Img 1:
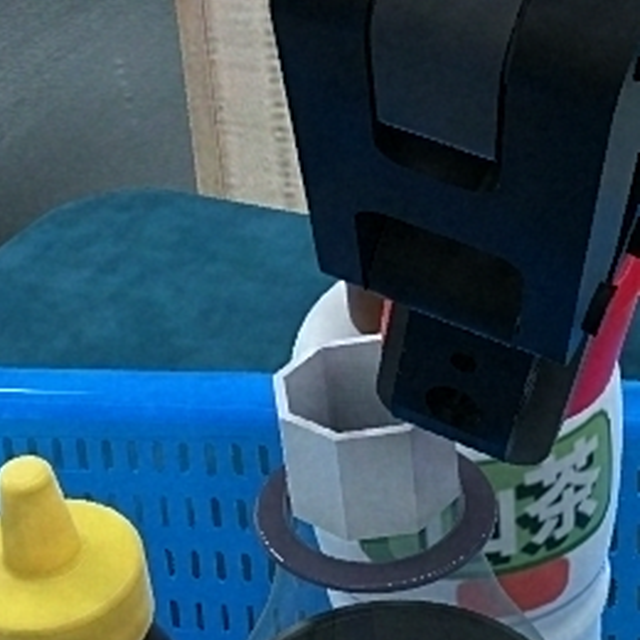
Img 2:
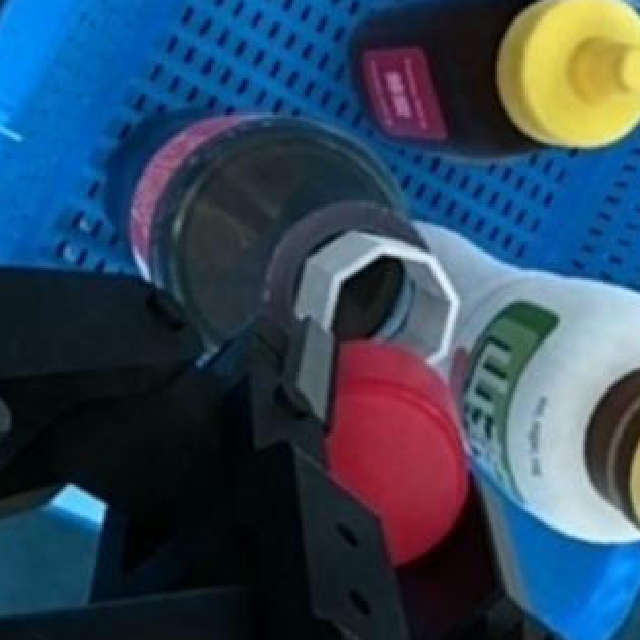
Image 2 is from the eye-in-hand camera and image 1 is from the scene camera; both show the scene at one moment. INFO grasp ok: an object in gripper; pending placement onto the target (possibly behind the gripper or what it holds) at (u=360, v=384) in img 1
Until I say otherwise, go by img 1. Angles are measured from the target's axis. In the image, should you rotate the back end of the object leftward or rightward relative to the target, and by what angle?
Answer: Leftward, 10°
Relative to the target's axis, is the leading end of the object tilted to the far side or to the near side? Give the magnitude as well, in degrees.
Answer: far side, 15°
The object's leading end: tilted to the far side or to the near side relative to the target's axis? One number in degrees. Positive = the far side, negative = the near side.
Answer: +15
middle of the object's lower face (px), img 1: (496, 340)
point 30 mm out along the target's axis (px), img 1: (340, 195)
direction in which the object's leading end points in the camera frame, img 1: [0.06, 0.67, 0.74]
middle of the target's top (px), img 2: (391, 316)
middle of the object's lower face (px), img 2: (365, 428)
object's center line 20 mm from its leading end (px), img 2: (367, 480)
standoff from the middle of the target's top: 5.8 mm
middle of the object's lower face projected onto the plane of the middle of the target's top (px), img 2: (355, 417)
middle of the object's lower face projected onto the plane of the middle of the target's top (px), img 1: (498, 375)
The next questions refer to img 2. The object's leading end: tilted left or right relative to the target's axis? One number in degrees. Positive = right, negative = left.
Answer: +17
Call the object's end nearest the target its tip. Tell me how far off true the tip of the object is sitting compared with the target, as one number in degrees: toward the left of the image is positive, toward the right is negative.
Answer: -17°
